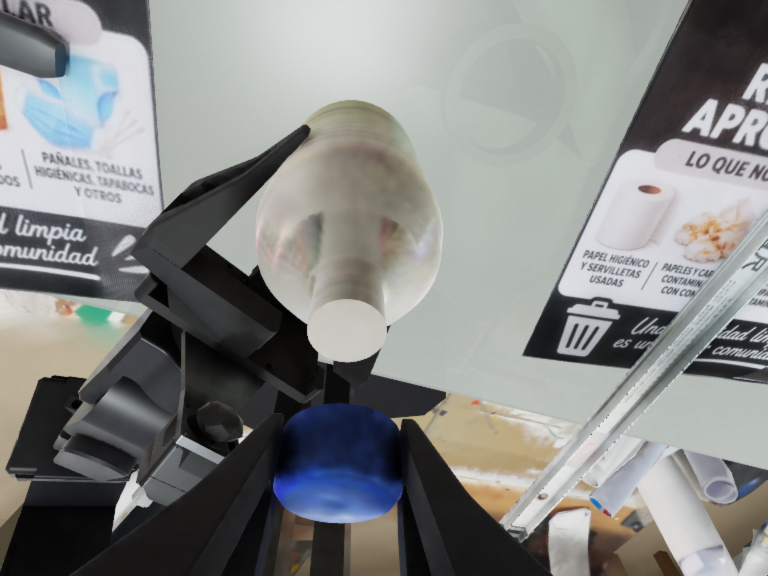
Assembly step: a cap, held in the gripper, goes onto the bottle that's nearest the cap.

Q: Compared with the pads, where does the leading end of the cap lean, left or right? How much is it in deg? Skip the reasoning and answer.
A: 0°

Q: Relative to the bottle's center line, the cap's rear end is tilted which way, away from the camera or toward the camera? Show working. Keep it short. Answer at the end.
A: If it were straight, the cap would be seen about 51° from end-on
It's seen about 60° from end-on
Its rear end leans 60 - 51 = 9° away from the camera, so its leading end points toward the camera
Final answer: Away

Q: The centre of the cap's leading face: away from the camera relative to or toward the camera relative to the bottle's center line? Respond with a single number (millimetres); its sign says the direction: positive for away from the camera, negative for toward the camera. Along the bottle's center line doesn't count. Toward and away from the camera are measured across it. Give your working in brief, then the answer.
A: Leading end at (342, 436), bottle at (347, 332)
Gap along the axis ≈ 33.6 mm
Pushed straight on, it lands at (345, 347)
Its miss has a component of 14.7 px away from the camera
Scale that way ≈ 2.55 px/mm
Offset = 14.7 / 2.55 = 5.8 mm
Final answer: 5.8

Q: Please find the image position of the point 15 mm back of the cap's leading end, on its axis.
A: (337, 499)

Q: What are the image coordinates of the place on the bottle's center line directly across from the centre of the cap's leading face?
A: (343, 420)
